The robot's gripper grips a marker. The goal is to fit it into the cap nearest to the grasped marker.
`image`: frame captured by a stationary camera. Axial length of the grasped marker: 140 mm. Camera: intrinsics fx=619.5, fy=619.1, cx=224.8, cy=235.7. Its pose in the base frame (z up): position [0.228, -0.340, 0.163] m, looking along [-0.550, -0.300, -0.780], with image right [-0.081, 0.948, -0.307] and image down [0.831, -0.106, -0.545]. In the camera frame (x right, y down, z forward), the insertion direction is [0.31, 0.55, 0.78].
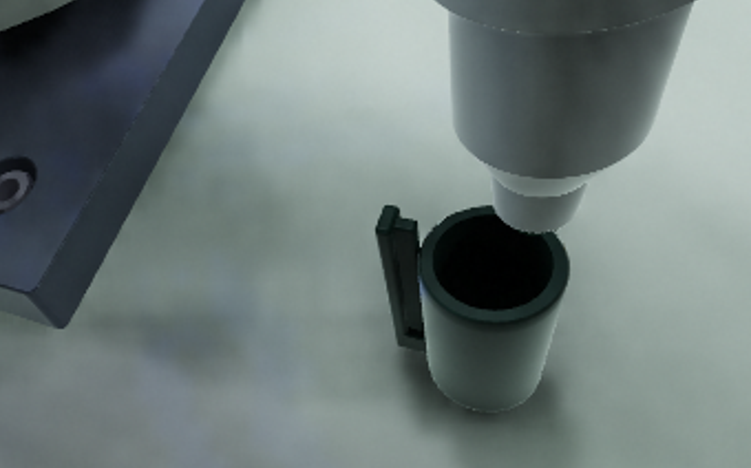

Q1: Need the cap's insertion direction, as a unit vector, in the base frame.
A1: [0.00, 0.00, -1.00]
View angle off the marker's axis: 35°
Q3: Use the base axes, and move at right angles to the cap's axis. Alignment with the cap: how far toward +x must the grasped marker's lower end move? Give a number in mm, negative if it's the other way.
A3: -7.0
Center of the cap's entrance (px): [490, 260]
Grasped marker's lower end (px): [531, 227]
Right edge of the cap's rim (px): [553, 266]
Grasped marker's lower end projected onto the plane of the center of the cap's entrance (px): [519, 309]
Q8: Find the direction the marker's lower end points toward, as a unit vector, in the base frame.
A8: [0.01, 0.00, -1.00]
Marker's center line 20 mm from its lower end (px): [553, 66]
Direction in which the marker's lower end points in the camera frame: [0.30, 0.56, 0.77]
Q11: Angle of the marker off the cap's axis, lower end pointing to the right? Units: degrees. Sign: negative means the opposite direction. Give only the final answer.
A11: 0
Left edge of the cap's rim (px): [432, 255]
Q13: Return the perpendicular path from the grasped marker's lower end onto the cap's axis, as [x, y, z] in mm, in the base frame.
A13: [-7.0, -2.2, 0.0]
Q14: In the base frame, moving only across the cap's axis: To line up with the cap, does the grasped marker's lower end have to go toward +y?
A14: No
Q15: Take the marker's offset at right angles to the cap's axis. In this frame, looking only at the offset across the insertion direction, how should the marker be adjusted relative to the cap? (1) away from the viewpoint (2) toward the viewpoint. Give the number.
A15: 1
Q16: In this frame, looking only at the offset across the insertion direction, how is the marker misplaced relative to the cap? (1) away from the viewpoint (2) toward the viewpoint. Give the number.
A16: 2
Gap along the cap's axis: 17.5 mm
